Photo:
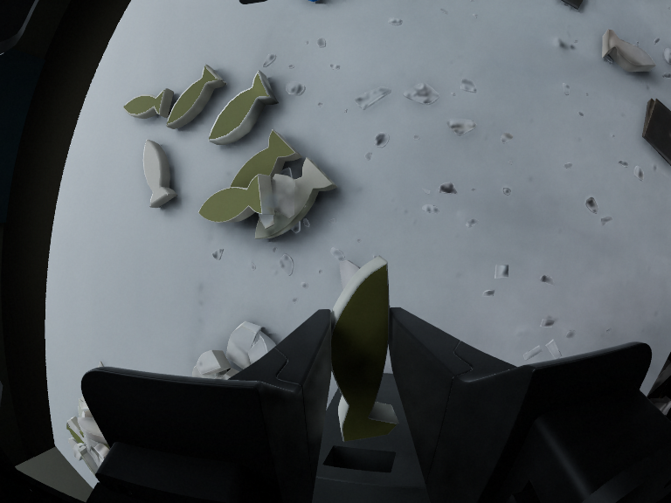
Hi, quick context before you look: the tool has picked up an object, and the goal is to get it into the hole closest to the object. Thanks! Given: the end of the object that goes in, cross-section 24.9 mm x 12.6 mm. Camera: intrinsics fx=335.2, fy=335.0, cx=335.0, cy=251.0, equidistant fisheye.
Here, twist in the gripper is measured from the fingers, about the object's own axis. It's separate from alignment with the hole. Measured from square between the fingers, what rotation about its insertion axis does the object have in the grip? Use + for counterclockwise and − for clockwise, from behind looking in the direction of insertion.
8.5°
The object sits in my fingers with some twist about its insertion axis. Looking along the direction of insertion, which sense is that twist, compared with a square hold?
Counterclockwise
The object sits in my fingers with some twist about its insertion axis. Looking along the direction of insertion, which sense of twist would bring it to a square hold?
Clockwise
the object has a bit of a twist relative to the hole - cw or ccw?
ccw
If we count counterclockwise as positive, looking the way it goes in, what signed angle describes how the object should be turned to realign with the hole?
-21.9°
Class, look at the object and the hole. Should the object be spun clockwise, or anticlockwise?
clockwise
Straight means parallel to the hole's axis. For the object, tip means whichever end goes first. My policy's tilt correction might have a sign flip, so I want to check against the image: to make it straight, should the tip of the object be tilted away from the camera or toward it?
The tip should be tilted toward the camera.
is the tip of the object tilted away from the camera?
yes
